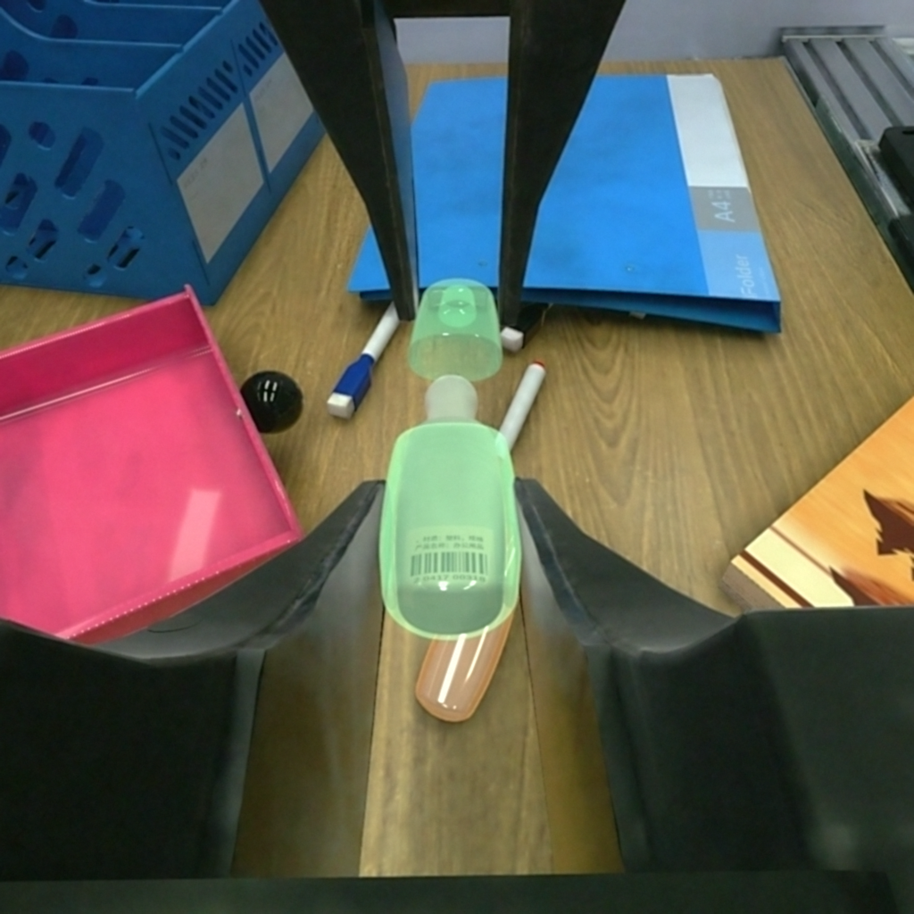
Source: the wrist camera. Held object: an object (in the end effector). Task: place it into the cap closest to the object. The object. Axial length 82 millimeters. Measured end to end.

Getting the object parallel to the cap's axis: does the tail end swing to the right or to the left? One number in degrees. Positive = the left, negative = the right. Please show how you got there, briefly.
Leading end at (451, 375)
50 mm back along its center line: (450, 496)
If it were straight, that would be at (443, 507)
The difference has a component of 6.4 px to the right
At about 4.89 px/mm, that's 6.4 / 4.89 = 1.3 mm
Its tail end leans asin(1.3 / 50) = 1° that way, so its leading end points to the left
Answer: 1

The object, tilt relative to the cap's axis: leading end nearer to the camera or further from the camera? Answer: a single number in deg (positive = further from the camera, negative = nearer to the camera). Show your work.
Leading end at (451, 375)
50 mm back along its center line: (450, 496)
If it were straight, that would be at (443, 507)
The difference has a component of 10.8 px nearer to the camera
At about 3.58 px/mm, that's 10.8 / 3.58 = 3.0 mm
Its tail end leans asin(3.0 / 50) = 3° that way, so its leading end points further from the camera
Answer: 3

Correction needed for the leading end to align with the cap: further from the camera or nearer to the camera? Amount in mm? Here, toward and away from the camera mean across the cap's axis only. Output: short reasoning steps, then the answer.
Leading end at (451, 375), cap at (454, 358)
Gap along the axis ≈ 4.8 mm
Pushed straight in, it lands at (452, 365)
Its miss has a component of 6.8 px further from the camera
Scale that way ≈ 3.24 px/mm
Offset = 6.8 / 3.24 = 2.1 mm
Answer: 2.1 mm nearer
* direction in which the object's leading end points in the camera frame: [0.00, -0.59, 0.81]
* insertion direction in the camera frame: [0.03, -0.63, 0.77]
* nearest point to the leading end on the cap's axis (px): (454, 368)
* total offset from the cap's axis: 2.2 mm
